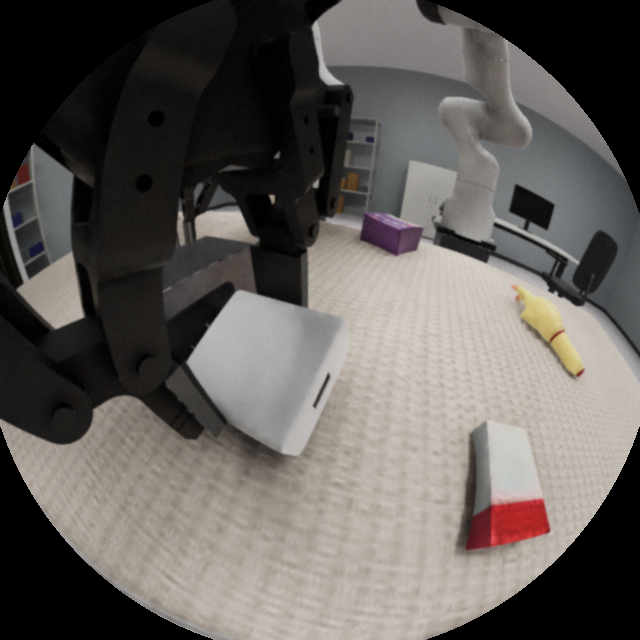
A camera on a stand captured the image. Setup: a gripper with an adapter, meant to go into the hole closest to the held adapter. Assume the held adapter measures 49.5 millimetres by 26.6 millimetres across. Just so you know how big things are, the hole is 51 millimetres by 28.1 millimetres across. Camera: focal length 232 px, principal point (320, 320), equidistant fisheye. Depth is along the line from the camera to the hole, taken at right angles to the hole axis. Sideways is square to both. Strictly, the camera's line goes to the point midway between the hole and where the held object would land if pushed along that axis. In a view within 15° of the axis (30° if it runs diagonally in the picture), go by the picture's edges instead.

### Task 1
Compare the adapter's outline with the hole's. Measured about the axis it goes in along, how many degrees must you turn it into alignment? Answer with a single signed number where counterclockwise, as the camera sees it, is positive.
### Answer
-22 degrees
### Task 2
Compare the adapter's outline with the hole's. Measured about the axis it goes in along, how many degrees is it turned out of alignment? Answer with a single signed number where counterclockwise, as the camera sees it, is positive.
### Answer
+22 degrees
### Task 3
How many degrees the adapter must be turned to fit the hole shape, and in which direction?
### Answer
22° clockwise
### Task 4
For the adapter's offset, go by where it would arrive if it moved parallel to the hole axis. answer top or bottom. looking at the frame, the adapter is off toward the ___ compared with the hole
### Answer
bottom
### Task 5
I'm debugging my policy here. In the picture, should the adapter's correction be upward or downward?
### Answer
Upward
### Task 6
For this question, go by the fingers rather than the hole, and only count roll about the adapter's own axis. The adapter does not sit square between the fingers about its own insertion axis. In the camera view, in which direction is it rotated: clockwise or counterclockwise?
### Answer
Counterclockwise
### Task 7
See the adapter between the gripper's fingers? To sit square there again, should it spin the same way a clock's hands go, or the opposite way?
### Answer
It should spin the same way as a clock's hands, by 15°.
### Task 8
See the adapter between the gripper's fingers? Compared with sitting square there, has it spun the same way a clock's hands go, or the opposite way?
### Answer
It has spun the opposite way to a clock's hands, by 15°.
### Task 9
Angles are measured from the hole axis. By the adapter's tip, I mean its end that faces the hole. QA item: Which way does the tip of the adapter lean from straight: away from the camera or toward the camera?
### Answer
The tip leans 4° away from the camera.
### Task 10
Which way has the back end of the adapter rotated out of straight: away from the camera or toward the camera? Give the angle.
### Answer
Toward the camera, 4°
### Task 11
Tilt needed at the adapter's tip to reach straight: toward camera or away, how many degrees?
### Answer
Toward, 4°
